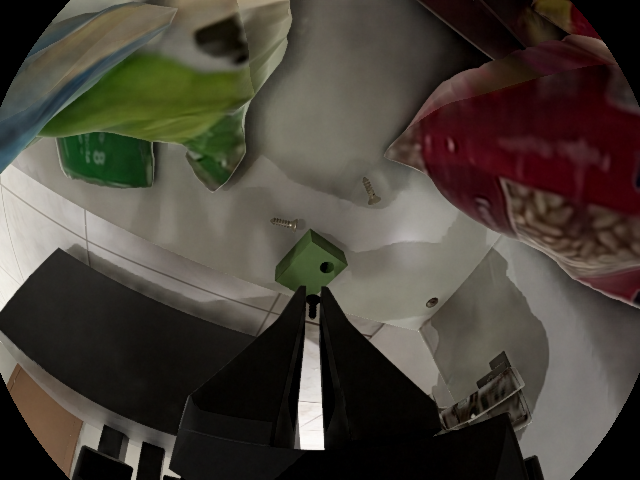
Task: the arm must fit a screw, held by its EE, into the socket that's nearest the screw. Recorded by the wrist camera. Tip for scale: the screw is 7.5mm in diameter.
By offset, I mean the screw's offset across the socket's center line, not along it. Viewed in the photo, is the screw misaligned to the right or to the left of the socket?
Left
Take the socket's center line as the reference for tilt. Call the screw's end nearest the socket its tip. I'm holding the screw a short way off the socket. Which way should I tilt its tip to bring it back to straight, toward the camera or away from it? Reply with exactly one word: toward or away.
away
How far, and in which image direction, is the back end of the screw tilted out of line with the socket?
7° to the left
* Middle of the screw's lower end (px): [313, 298]
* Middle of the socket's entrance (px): [327, 267]
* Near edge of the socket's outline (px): [326, 261]
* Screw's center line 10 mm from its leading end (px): [312, 315]
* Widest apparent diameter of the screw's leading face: 16 px
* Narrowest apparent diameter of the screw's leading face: 10 px
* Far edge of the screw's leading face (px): [314, 303]
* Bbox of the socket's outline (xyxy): [319, 261, 334, 273]
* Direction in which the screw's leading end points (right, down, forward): [0.01, -0.60, 0.80]
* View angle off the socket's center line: 38°
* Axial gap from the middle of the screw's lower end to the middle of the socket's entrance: 2.5 cm
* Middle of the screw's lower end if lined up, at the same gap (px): [333, 298]
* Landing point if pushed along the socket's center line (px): [309, 267]
